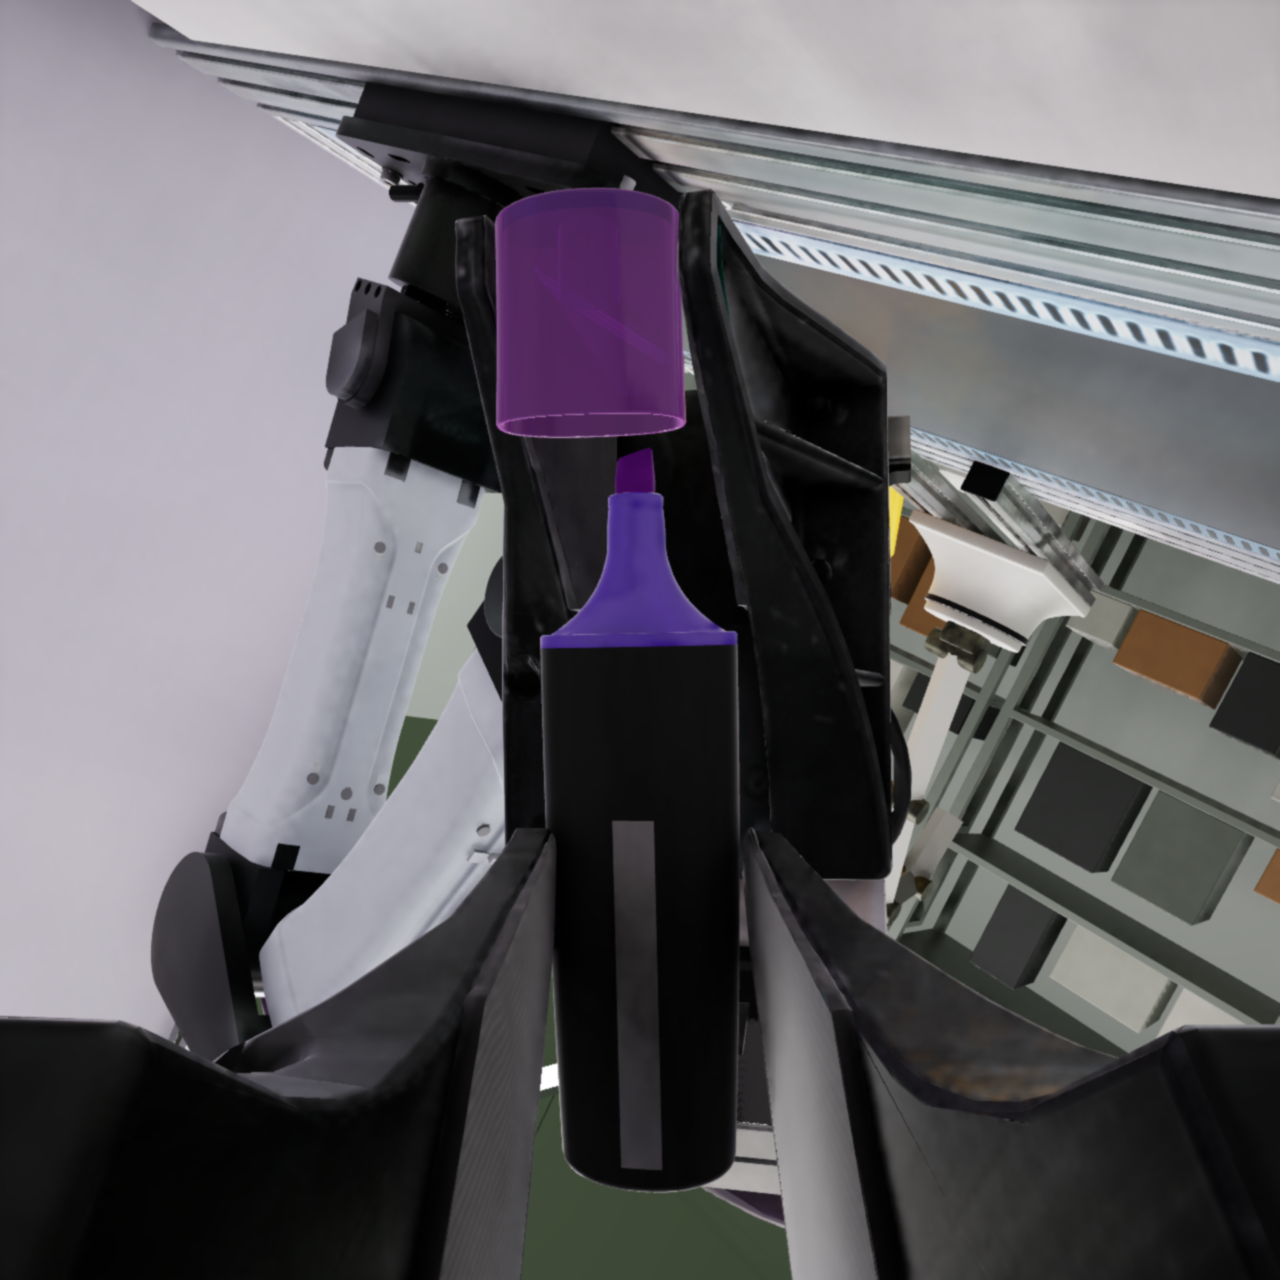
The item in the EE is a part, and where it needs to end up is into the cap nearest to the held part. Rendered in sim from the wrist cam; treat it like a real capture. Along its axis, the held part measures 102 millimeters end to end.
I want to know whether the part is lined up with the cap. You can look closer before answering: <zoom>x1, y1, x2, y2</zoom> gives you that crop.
<zoom>380, 250, 910, 780</zoom>
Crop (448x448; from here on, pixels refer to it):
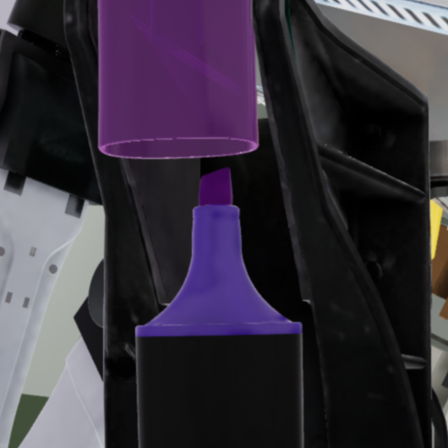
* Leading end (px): [215, 167]
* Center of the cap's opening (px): [178, 148]
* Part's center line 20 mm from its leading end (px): [218, 288]
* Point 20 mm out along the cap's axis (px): [180, 267]
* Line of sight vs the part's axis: 80°
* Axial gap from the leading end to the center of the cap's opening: 3.8 mm
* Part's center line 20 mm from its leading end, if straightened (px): [217, 288]
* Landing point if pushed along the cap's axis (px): [215, 144]
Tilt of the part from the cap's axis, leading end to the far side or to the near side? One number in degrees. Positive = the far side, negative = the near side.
0
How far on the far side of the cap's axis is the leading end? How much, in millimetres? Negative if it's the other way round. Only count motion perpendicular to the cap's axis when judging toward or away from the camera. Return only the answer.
-2.9
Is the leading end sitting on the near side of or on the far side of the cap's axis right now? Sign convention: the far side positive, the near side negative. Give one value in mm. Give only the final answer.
-2.9
